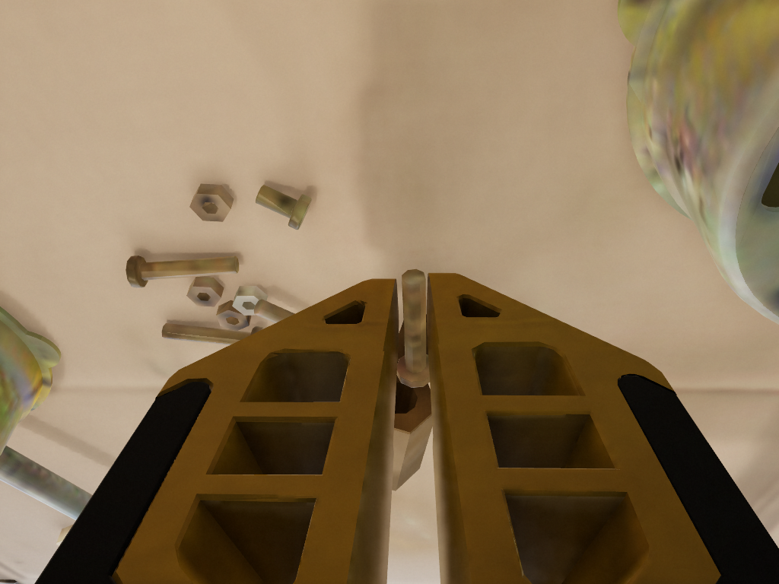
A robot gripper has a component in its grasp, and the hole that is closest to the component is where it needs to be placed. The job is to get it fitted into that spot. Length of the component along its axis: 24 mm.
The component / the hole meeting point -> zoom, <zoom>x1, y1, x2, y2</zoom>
<zoom>280, 240, 560, 520</zoom>
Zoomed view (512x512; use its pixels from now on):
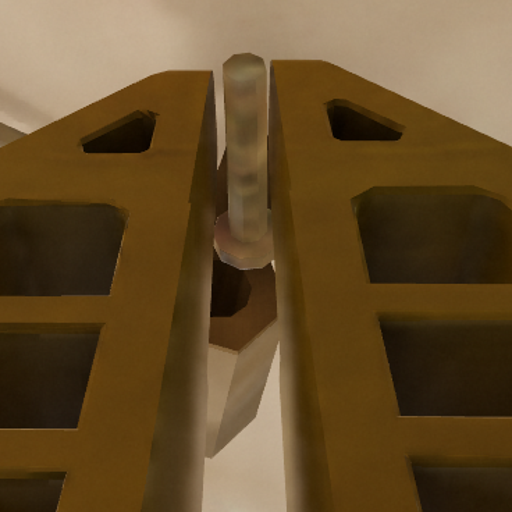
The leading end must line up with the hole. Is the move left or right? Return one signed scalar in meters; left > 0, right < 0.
0.0021
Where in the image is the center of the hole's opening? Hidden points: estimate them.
(218, 288)
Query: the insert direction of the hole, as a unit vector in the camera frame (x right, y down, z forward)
[-0.10, 0.66, 0.75]
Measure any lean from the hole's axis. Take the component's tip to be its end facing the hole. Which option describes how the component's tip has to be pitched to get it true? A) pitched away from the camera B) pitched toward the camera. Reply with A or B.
A
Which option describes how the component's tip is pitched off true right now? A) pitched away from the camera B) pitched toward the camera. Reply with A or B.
B
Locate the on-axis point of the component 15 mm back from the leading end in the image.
(246, 134)
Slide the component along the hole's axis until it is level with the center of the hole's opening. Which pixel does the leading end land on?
(228, 331)
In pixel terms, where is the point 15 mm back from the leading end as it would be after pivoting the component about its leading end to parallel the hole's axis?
(270, 148)
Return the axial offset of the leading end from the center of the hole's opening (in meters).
0.0174
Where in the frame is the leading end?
(248, 243)
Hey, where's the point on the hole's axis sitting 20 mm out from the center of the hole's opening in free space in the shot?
(239, 182)
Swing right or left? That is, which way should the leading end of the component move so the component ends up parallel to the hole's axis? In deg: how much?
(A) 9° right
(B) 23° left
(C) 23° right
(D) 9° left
D
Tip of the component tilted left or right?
Right
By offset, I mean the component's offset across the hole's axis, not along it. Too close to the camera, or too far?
Too close.
